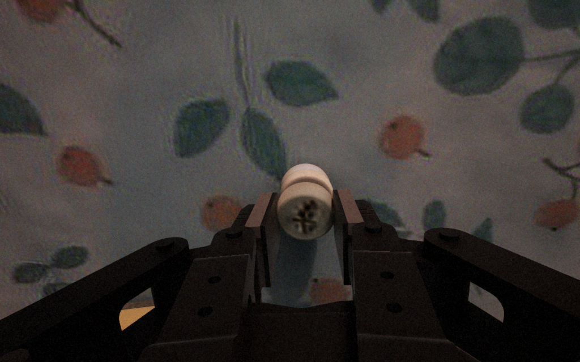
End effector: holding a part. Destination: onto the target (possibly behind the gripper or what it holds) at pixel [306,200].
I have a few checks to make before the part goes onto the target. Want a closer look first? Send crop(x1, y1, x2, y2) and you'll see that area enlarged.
crop(220, 140, 340, 260)
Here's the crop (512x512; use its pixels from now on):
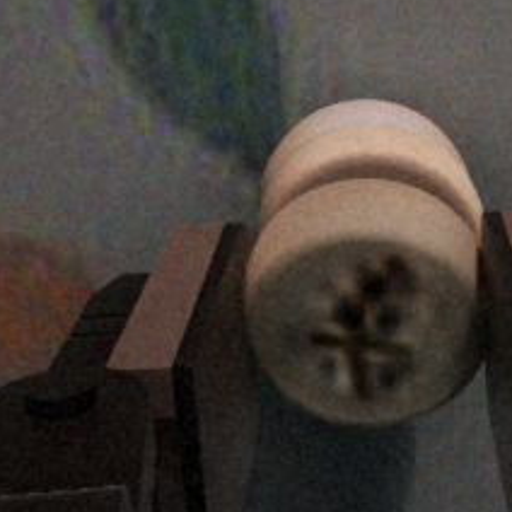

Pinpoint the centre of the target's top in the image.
(370, 259)

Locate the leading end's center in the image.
(367, 276)

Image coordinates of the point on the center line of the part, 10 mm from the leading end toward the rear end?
(366, 334)

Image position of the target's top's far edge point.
(369, 360)

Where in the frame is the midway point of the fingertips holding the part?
(367, 336)

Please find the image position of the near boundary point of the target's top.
(371, 151)

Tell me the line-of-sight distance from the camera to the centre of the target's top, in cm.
13.9 cm

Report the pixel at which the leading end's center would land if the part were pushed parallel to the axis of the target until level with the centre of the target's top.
(367, 260)

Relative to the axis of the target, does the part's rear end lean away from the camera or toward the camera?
away

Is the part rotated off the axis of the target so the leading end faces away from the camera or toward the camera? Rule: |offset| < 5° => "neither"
toward
